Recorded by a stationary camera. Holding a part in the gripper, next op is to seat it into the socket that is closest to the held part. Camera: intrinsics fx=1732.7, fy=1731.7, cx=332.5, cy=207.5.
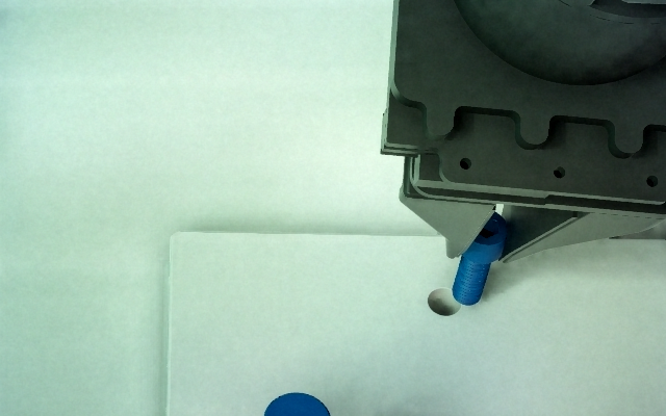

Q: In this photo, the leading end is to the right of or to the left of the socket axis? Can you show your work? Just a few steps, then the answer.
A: Leading end at [466, 293], socket at [444, 301]
Gap along the axis ≈ 1.4 mm
Pushed straight in, it lands at [465, 296]
Its miss has a component of 19.3 px to the right
Scale that way ≈ 3.69 px/mm
Offset = 19.3 / 3.69 = 5.2 mm
Answer: Right
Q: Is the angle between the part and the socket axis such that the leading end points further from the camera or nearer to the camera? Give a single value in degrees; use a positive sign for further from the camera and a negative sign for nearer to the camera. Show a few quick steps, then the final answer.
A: Leading end at [466, 293]
20 mm back along its center line: [478, 246]
If it were straight, that would be at [477, 250]
The difference has a component of 4.1 px further from the camera
At about 3.01 px/mm, that's 4.1 / 3.01 = 1.4 mm
Its tail end leans asin(1.4 / 20) = 4° that way, so its leading end points nearer to the camera
Answer: -4
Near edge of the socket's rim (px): [441, 314]
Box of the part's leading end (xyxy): [451, 281, 481, 305]
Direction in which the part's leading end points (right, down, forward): [-0.11, 0.66, 0.74]
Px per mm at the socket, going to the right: 3.7
